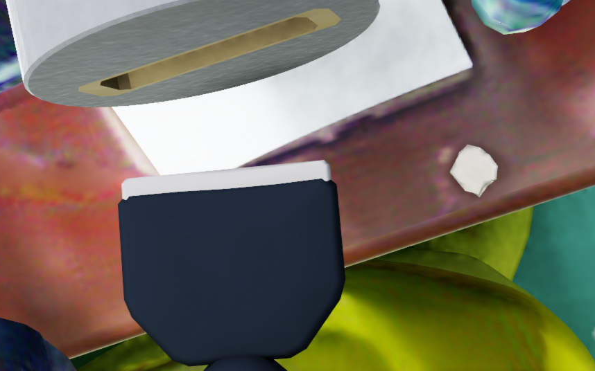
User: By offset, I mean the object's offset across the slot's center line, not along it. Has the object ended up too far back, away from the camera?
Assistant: Yes
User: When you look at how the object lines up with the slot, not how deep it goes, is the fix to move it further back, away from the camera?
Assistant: No
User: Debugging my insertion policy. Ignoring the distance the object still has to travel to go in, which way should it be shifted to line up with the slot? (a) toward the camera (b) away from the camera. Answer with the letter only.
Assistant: a
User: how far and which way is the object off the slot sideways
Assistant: 2 mm left
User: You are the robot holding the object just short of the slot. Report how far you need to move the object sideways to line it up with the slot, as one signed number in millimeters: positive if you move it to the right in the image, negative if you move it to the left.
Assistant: +2 mm
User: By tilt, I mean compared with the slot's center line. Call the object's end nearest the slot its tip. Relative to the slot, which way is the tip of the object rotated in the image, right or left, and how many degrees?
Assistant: Right, 9 degrees
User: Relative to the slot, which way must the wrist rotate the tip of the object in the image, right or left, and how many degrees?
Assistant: Left, 9 degrees
